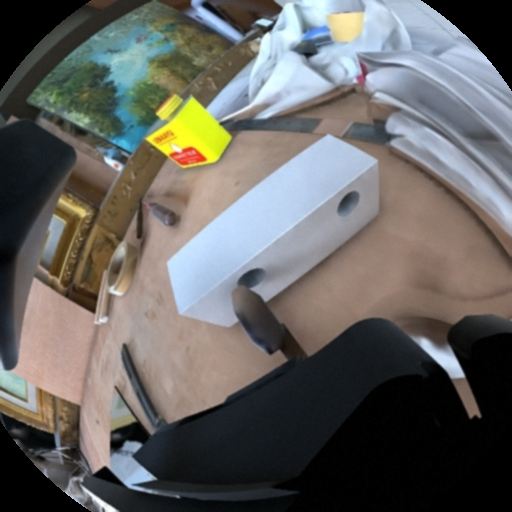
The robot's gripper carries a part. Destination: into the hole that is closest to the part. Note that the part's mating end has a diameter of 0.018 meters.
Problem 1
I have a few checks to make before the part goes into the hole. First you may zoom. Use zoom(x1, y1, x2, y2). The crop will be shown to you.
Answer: zoom(180, 230, 300, 350)
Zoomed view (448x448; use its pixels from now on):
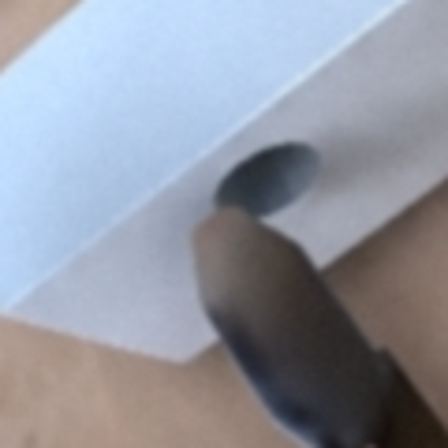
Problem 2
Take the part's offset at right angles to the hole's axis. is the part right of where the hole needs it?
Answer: no
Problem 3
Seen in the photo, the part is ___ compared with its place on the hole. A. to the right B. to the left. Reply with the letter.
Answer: B
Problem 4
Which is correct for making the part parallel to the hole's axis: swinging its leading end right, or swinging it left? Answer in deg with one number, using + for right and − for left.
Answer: 7
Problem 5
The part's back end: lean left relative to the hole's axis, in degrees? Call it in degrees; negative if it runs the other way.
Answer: -7
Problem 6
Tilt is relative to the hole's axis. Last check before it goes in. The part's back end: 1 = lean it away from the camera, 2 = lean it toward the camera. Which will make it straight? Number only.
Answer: 2
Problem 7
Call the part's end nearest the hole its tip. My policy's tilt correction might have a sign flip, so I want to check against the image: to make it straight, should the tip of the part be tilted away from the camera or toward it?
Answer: The tip should be tilted away from the camera.
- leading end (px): (214, 224)
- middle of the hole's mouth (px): (268, 183)
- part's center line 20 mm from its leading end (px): (287, 329)
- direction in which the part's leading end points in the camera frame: [-0.56, -0.72, 0.42]
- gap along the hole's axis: 3.4 mm
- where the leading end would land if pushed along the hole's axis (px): (206, 207)
